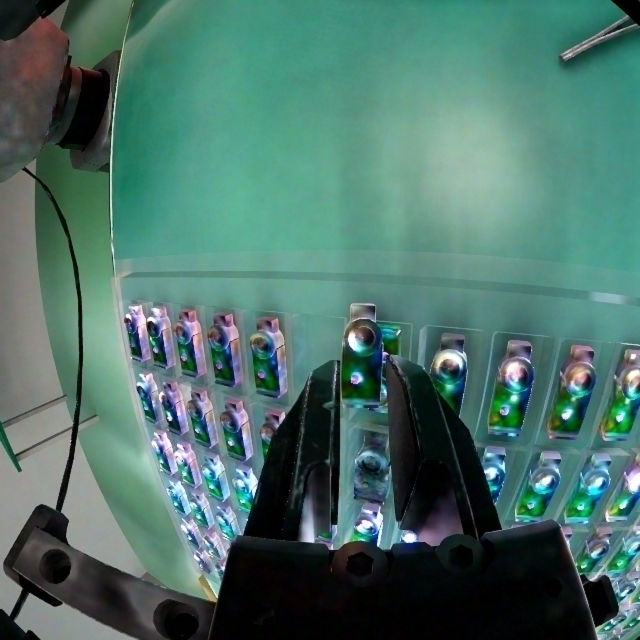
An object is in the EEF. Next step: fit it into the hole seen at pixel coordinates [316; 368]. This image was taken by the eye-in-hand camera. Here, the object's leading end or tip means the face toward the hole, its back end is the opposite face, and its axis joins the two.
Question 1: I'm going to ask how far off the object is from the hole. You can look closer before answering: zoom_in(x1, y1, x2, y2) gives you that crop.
zoom_in(250, 180, 530, 460)
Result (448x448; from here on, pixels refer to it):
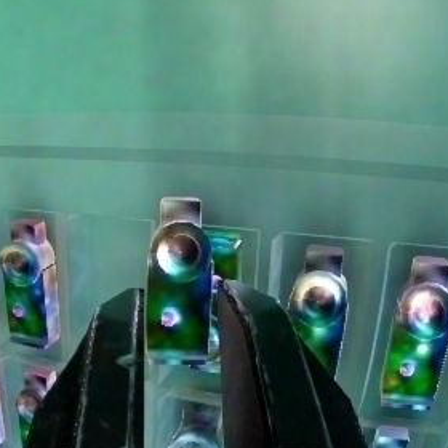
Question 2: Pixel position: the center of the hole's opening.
[107, 301]
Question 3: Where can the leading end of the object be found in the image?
[178, 276]
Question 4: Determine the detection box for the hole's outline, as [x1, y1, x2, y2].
[63, 213, 150, 384]
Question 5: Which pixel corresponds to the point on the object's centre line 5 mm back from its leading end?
[179, 282]
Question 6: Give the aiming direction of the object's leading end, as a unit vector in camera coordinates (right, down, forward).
[0.07, -0.12, 0.99]
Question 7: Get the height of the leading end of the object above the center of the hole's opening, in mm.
4.7 mm
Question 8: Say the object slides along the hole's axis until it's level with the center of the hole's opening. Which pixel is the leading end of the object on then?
[184, 269]
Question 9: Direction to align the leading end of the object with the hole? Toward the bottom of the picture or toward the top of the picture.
Down
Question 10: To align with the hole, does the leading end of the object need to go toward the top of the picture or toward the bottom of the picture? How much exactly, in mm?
Down, 10.6 mm
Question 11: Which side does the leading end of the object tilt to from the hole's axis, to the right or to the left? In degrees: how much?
Left, 20°
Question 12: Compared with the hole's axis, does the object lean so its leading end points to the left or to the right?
Left
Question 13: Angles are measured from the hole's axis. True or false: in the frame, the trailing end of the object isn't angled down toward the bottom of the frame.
True
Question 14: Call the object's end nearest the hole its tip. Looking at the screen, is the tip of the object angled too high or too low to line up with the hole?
Too low
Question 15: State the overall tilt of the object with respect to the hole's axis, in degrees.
22°
